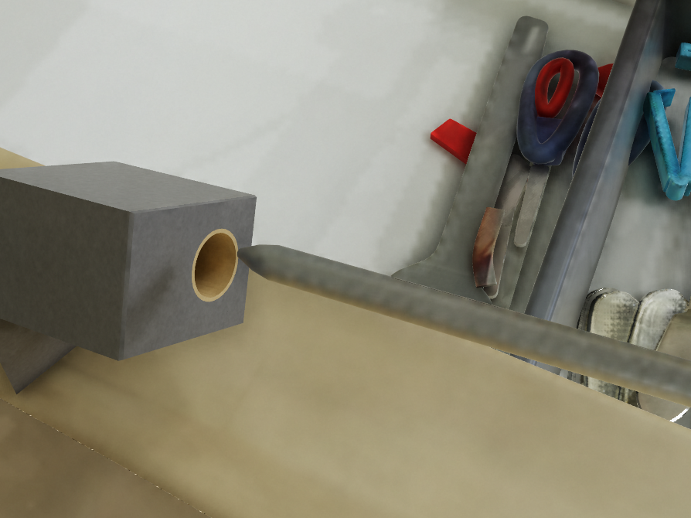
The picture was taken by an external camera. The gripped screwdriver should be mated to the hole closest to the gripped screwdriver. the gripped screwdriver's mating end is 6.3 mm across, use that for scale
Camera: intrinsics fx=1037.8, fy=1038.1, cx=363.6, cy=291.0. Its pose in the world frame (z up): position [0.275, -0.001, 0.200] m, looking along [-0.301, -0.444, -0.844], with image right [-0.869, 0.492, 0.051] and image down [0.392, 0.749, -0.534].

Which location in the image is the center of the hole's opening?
(215, 265)

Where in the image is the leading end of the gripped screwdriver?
(239, 252)

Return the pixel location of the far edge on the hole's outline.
(234, 270)

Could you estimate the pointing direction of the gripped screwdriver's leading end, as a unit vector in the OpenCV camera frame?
[-0.86, -0.24, 0.46]

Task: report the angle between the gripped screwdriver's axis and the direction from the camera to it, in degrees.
56 degrees

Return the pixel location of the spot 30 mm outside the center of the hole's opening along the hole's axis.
(355, 305)

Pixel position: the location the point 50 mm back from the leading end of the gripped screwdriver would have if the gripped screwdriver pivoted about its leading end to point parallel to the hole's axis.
(508, 326)

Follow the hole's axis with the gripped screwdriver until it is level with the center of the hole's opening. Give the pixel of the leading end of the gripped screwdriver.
(193, 240)

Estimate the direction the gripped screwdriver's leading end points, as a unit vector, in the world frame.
[0.51, -0.81, -0.30]

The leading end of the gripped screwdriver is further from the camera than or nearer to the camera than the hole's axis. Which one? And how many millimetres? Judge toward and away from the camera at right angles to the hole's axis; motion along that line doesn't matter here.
nearer, 8.6 mm

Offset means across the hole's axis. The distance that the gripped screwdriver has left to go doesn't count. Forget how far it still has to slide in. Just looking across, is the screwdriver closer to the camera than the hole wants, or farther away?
closer

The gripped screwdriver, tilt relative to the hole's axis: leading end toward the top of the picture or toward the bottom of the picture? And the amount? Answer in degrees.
0 degrees

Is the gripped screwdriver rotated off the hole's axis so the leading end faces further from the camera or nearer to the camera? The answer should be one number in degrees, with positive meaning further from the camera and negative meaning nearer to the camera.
0

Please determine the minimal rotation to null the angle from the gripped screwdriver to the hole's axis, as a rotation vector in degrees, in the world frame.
[0, 0, 0]

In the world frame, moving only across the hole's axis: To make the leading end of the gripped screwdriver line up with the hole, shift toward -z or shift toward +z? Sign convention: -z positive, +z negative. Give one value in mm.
8.5
